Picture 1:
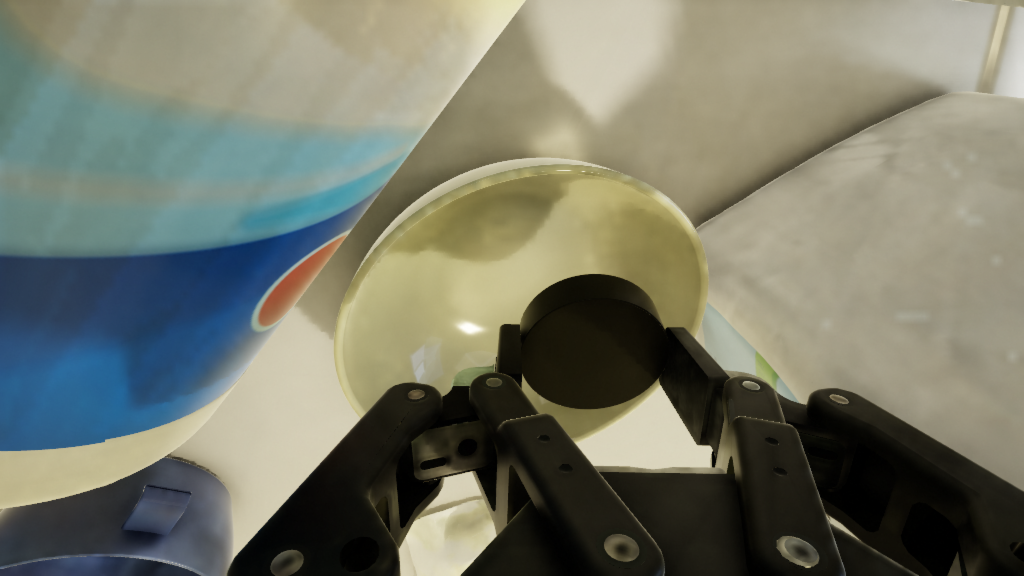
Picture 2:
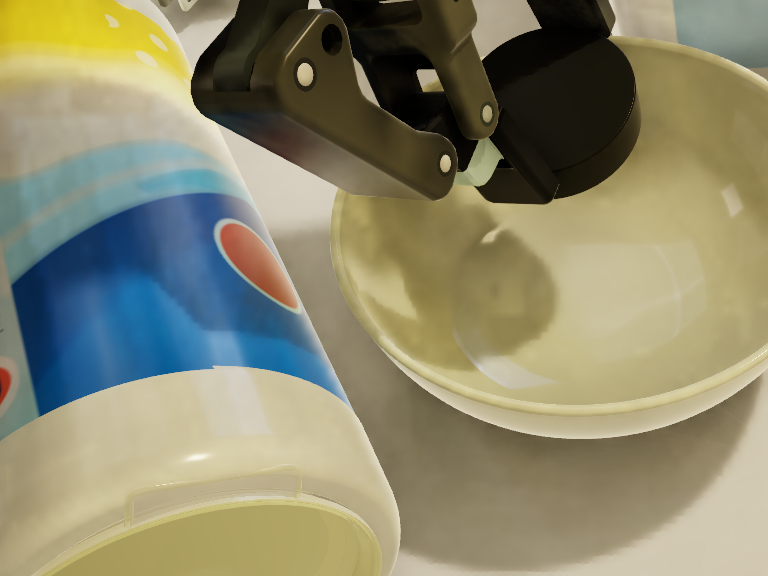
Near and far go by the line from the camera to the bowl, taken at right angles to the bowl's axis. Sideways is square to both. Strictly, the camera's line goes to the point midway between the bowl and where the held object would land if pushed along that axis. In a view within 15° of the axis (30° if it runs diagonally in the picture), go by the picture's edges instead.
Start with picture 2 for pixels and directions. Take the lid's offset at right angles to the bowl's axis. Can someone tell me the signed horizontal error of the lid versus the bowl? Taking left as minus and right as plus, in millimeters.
-4.3 mm
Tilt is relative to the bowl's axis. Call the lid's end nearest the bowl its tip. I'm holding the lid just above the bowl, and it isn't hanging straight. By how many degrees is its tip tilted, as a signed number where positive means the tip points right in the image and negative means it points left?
7.5°
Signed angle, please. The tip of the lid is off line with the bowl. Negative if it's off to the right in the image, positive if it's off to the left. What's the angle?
-7.5°
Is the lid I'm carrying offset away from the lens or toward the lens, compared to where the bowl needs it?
It's offset away from the lens.
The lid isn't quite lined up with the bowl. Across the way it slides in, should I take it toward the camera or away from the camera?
toward
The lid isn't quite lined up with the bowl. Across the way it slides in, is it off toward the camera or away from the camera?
away
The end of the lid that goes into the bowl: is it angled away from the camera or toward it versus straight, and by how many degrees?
Away from the camera, 11.9°
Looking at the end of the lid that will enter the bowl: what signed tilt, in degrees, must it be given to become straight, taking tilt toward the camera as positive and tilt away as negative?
11.9°
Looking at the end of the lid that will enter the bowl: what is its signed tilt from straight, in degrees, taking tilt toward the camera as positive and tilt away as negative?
-11.9°
